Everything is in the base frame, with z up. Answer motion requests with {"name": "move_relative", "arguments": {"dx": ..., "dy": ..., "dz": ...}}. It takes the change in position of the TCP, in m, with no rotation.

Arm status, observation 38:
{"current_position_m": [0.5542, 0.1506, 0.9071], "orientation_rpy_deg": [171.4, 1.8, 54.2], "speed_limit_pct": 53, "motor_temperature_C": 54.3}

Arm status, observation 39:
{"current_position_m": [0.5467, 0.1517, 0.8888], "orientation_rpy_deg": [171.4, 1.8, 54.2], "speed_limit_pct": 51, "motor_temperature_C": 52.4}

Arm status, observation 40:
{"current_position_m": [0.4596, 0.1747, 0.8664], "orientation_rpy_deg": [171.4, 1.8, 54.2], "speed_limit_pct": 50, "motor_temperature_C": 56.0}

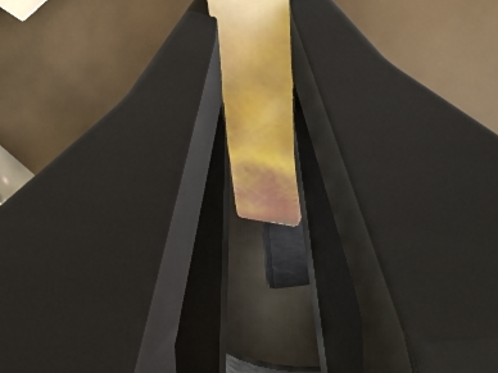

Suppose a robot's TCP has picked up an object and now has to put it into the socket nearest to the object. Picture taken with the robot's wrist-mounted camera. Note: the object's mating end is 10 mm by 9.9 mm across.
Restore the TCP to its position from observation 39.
{"name": "move_relative", "arguments": {"dx": 0.0871, "dy": -0.0230, "dz": 0.0224}}
